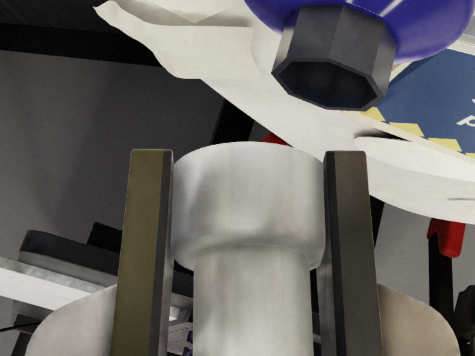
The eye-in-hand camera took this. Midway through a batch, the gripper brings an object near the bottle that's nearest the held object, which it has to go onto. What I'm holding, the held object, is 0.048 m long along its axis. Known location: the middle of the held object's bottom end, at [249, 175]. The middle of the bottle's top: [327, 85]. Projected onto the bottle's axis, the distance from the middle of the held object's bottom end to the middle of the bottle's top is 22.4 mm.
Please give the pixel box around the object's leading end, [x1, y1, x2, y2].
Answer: [171, 140, 327, 204]

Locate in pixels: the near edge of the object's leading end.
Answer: [254, 140]

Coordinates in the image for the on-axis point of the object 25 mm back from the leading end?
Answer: [247, 316]

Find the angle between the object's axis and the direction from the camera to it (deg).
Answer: 65.9°

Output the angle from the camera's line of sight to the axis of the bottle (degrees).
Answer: 64.6°

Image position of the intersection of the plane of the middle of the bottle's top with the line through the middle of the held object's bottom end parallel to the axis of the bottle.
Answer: [281, 67]

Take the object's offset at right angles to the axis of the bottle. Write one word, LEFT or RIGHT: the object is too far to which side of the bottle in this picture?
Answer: LEFT

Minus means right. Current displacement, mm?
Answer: 9 mm

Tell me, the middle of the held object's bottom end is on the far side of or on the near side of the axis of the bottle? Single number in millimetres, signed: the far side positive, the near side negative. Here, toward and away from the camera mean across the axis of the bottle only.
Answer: -3

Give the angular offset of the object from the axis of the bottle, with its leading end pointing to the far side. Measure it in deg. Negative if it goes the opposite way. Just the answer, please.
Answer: 7.1
